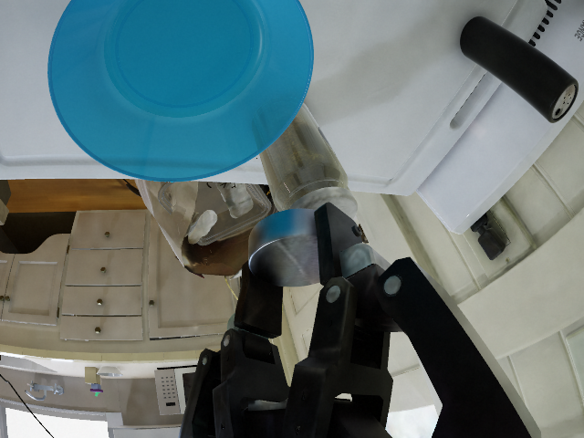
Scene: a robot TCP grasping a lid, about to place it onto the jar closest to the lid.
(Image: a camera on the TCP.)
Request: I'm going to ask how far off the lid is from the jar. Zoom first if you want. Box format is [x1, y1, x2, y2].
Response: [160, 90, 420, 350]
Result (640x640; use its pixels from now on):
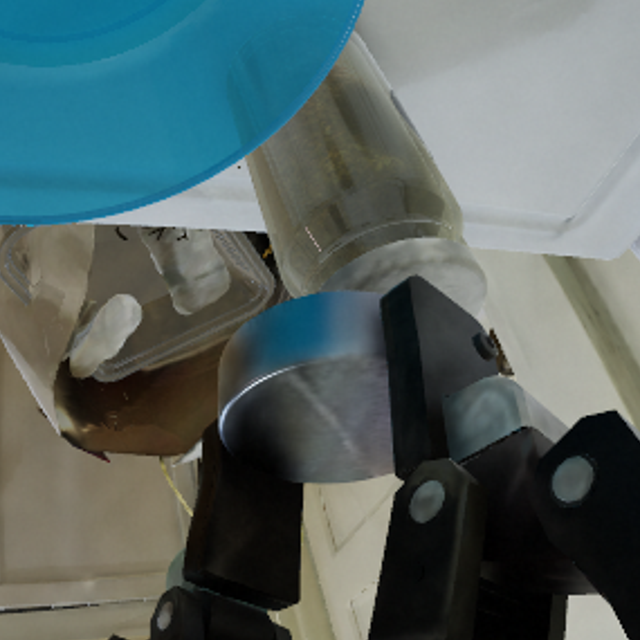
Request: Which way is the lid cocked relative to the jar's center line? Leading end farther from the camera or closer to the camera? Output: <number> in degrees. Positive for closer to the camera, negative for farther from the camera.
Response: -8
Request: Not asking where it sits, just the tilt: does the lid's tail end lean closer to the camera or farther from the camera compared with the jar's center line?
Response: Closer
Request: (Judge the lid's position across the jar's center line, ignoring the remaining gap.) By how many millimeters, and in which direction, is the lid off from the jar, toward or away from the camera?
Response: 5.8 mm toward the camera
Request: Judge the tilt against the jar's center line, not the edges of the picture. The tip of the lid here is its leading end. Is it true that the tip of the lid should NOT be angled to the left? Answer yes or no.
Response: no
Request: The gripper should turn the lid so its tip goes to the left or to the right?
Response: So the tip goes to the left.
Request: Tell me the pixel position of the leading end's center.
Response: (335, 367)
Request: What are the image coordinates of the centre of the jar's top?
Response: (403, 321)
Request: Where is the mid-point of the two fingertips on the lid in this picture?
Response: (337, 370)
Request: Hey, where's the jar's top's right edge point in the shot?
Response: (490, 288)
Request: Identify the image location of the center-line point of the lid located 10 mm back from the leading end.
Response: (340, 411)
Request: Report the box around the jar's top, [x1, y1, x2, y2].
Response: [313, 258, 489, 373]
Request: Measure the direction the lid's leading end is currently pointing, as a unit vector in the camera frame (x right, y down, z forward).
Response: [-0.08, -0.76, 0.65]
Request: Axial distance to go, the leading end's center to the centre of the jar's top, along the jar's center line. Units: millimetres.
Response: 7.9 mm
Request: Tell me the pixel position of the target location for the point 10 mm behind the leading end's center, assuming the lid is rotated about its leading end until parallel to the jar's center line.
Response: (350, 412)
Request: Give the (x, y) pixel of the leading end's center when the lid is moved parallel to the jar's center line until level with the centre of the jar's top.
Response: (324, 334)
